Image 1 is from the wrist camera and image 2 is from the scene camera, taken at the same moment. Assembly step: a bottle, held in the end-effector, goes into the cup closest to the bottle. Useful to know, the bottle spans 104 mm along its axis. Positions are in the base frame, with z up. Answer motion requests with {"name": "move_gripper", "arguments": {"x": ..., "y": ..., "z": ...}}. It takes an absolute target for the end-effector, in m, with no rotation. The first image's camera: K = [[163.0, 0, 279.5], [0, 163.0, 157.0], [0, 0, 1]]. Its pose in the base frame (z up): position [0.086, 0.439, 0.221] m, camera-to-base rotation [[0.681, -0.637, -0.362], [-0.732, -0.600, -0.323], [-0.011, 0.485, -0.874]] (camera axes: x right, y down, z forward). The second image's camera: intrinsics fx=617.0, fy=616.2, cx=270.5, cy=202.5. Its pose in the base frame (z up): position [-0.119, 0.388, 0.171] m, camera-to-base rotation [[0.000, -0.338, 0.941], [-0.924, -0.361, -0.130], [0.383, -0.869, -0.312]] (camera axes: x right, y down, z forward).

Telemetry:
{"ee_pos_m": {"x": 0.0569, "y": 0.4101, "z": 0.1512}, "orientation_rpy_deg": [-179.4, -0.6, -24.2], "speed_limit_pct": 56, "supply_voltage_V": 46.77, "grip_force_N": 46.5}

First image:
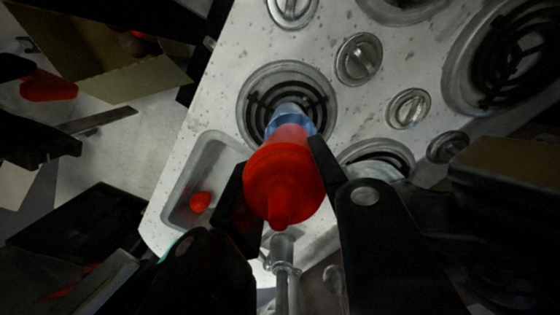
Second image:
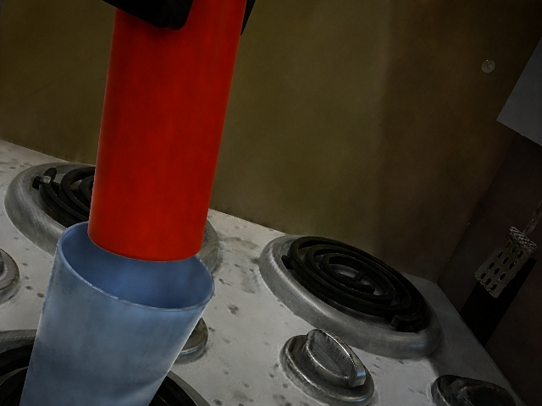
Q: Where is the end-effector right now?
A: {"x": 0.0569, "y": 0.4101, "z": 0.1512}
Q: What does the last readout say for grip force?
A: 46.5 N
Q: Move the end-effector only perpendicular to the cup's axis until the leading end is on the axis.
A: {"name": "move_gripper", "arguments": {"x": 0.0574, "y": 0.4095, "z": 0.1512}}
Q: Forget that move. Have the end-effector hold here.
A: {"name": "move_gripper", "arguments": {"x": 0.0569, "y": 0.4101, "z": 0.1512}}
